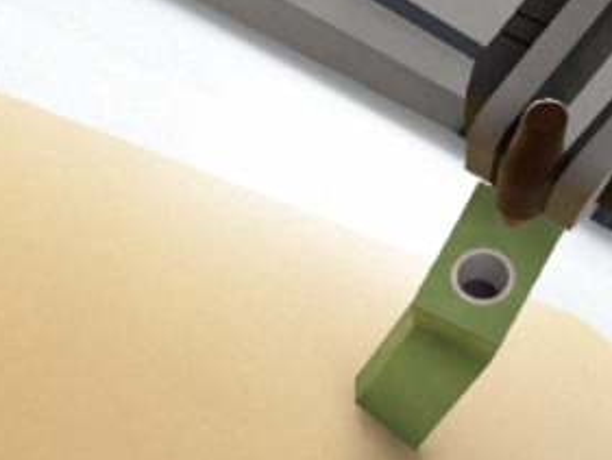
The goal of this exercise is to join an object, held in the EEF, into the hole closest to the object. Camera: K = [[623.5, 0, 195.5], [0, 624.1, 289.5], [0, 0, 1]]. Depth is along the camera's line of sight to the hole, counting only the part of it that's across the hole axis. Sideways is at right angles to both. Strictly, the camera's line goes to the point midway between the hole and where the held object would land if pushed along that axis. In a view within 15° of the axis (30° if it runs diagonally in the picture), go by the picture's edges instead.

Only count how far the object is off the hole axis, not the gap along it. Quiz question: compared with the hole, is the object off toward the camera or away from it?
Away from it
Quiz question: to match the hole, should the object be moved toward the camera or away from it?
Toward it
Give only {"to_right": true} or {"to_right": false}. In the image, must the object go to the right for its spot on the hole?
{"to_right": false}
